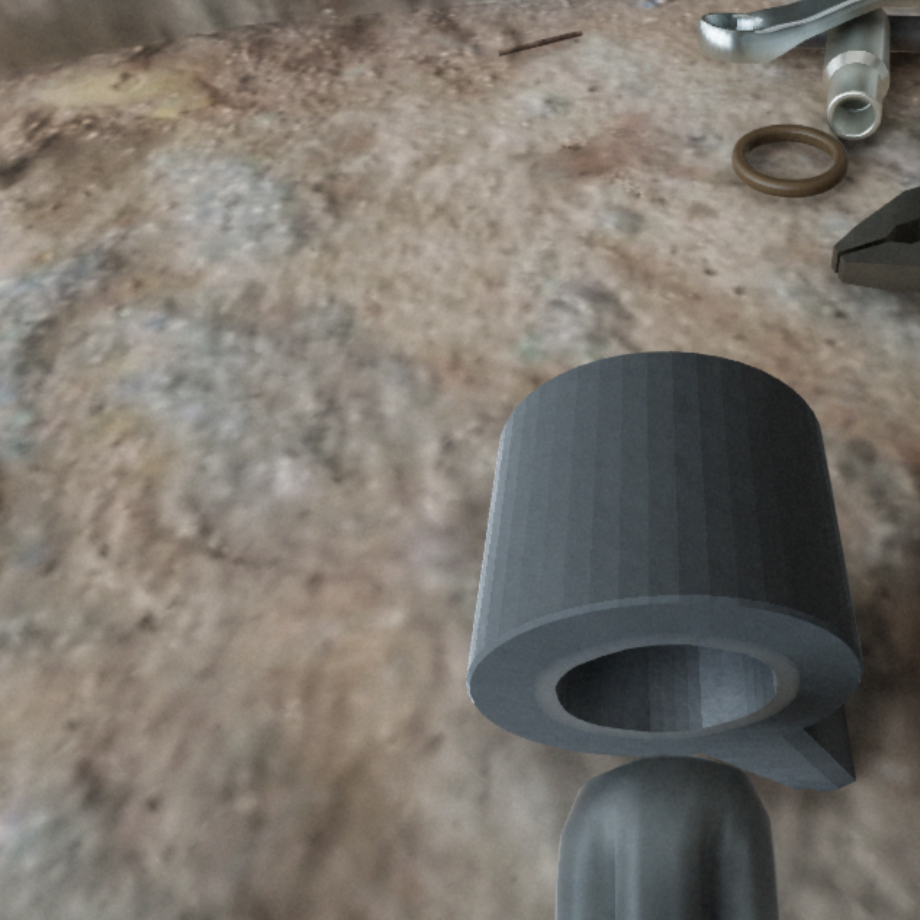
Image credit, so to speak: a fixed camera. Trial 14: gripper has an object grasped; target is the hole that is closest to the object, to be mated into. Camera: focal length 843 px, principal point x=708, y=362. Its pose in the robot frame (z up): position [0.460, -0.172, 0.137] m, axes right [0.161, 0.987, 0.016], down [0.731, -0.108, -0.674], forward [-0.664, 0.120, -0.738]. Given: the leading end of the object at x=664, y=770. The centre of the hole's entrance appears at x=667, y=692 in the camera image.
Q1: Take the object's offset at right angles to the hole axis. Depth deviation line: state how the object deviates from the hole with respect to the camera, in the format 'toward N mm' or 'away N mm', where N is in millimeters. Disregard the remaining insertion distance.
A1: toward 3 mm
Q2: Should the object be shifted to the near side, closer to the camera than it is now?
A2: No
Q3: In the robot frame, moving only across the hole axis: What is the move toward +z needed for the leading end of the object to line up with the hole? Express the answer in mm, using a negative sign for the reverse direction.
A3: -3
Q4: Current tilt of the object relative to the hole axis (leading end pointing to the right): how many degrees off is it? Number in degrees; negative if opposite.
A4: -1
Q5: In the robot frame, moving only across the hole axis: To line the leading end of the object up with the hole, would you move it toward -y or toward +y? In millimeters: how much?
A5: 0 mm
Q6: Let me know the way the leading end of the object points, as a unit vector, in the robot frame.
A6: [-1.00, 0.09, -0.02]
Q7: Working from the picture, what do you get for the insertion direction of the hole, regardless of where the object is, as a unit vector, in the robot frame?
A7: [-0.99, 0.11, 0.00]
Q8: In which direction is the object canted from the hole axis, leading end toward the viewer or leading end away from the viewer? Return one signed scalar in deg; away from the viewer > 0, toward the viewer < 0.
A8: 1
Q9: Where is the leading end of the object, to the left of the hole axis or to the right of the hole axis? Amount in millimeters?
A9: left, 1 mm
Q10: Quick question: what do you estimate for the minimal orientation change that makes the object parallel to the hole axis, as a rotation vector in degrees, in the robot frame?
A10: [0, 1, -1]
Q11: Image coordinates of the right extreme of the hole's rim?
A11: x=779, y=687
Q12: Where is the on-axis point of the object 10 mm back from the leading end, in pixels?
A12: x=668, y=880
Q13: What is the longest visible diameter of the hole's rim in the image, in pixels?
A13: 222 px
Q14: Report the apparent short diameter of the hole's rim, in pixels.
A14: 87 px
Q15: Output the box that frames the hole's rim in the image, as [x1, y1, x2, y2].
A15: [554, 644, 777, 732]
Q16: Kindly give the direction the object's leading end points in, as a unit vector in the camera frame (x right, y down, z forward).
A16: [-0.07, -0.72, 0.69]
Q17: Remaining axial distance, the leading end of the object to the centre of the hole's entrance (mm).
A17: 9 mm
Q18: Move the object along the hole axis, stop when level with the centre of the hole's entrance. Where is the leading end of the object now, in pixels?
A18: x=663, y=683
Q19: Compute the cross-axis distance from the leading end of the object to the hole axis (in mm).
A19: 3 mm
